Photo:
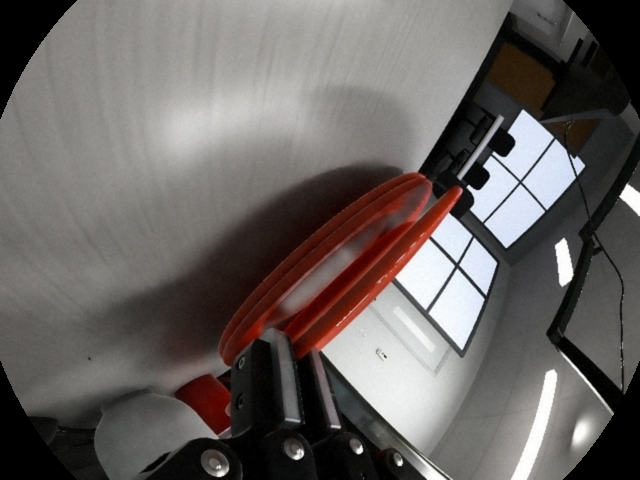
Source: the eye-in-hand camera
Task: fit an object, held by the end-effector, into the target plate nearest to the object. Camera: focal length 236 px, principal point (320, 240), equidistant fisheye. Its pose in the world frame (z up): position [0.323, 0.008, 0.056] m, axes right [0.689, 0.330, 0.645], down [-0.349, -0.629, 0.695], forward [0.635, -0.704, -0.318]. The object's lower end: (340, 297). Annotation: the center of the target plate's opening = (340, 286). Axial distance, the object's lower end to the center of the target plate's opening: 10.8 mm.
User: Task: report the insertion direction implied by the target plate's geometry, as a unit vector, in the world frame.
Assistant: [0.00, 0.00, -1.00]
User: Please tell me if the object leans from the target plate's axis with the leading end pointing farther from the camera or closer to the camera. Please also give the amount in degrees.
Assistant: 2° farther
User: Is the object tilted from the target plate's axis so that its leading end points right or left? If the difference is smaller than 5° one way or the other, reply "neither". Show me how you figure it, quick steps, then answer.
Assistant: Leading end at (340, 297)
20 mm back along its center line: (356, 313)
If it were straight, that would be at (355, 314)
The difference has a component of 1.1 px right
At about 1.16 px/mm, that's 1.1 / 1.16 = 0.9 mm
Its tail end leans asin(0.9 / 20) = 3° that way, so its leading end points left
Answer: neither
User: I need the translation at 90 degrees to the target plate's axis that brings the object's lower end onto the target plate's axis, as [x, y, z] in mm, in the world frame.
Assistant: [21.8, -17.5, 0.0]
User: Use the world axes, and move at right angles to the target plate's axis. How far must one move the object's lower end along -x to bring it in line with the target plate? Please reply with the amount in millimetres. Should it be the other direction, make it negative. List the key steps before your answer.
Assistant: Move right ≈ 6.8 mm, along [0.80, 0.60, 0.00]
Move farther from the camera ≈ 27.1 mm, along [0.60, -0.80, 0.00]
x: 6.8 × 0.8 + 27.1 × 0.6 = 21.7 mm
Answer: -21.7
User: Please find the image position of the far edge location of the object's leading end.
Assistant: (346, 302)
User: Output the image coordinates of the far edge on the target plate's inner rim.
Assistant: (345, 294)
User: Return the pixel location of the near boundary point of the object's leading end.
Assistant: (325, 285)
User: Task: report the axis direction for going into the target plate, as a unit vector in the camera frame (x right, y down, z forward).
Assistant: [-0.65, -0.69, 0.32]
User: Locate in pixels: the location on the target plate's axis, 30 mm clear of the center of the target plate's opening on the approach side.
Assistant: (360, 308)
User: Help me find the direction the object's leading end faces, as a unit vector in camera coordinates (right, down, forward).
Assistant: [-0.67, -0.65, 0.34]
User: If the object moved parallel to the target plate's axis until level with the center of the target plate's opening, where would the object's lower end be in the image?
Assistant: (332, 288)
